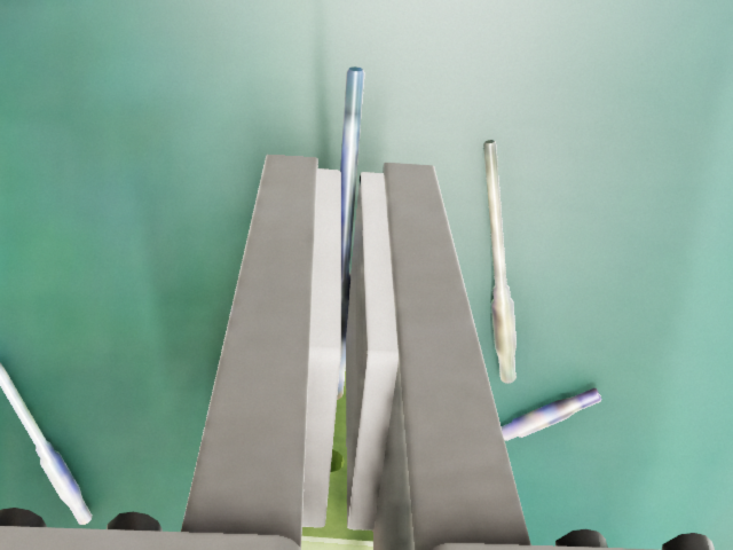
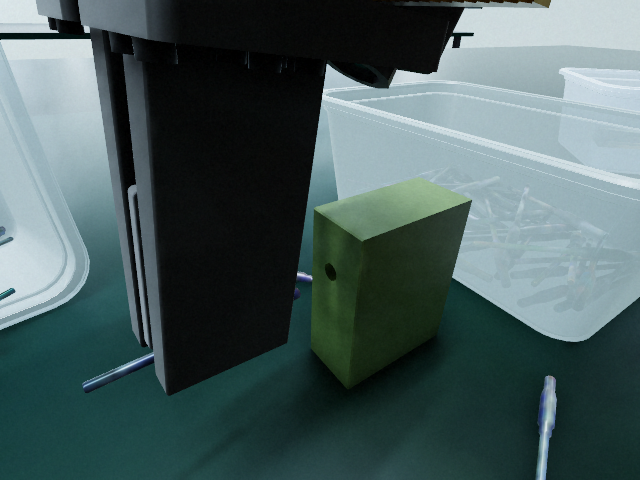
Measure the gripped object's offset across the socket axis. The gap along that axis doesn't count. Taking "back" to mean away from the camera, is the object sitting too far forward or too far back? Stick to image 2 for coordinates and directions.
too far back

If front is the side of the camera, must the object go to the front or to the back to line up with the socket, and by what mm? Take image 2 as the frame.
To the front, 0.9 mm.

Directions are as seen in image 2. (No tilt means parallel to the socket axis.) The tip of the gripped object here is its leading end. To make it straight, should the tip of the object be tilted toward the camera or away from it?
The tip should be tilted 4° toward the camera.

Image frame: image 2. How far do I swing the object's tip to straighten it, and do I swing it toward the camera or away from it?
4°, toward the camera

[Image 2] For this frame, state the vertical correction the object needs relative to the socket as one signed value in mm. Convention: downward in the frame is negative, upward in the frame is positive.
+1.8 mm

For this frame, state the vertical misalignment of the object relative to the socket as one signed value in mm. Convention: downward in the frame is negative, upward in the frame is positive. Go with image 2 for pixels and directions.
-1.8 mm

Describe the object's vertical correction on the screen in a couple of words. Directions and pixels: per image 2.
Move it up
